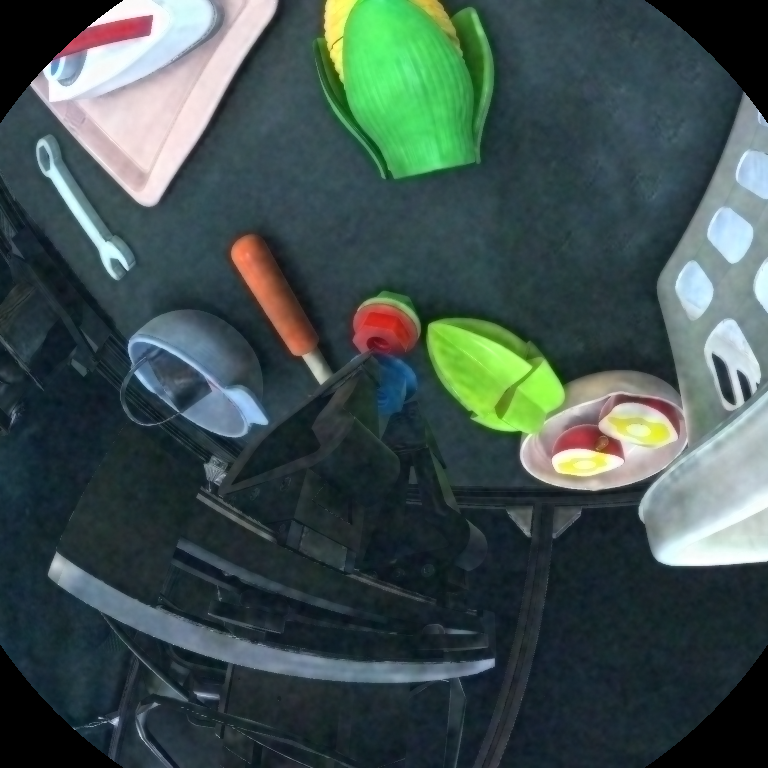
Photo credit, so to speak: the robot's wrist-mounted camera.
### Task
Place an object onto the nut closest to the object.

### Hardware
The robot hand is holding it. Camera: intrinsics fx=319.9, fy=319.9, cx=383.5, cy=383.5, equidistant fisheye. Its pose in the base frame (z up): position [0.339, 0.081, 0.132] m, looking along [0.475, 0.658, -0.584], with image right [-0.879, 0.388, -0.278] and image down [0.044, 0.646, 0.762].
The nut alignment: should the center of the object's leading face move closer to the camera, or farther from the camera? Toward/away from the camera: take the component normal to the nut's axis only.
closer
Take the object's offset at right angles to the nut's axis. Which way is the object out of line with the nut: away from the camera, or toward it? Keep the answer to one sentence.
It is out of line away from the camera.
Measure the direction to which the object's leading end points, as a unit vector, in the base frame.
[0.06, 0.05, -1.00]
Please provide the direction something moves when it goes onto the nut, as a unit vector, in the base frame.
[0.00, 0.00, -1.00]
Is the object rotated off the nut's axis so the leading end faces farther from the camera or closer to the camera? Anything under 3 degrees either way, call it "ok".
farther
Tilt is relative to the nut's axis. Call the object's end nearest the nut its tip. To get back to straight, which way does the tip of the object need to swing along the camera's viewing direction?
Toward the camera
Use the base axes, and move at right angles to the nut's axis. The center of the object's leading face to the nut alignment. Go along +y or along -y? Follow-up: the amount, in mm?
8.7 mm -y
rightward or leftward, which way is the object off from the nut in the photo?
rightward
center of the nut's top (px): (378, 346)
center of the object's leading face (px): (382, 377)
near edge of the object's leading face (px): (392, 353)
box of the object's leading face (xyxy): [347, 350, 417, 401]
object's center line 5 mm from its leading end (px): (379, 385)
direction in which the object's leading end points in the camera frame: [0.25, -0.73, 0.64]
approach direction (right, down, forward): [0.28, -0.76, 0.58]
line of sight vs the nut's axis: 48 degrees
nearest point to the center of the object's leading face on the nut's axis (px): (370, 365)
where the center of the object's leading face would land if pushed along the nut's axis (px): (389, 358)
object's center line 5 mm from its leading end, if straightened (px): (379, 385)
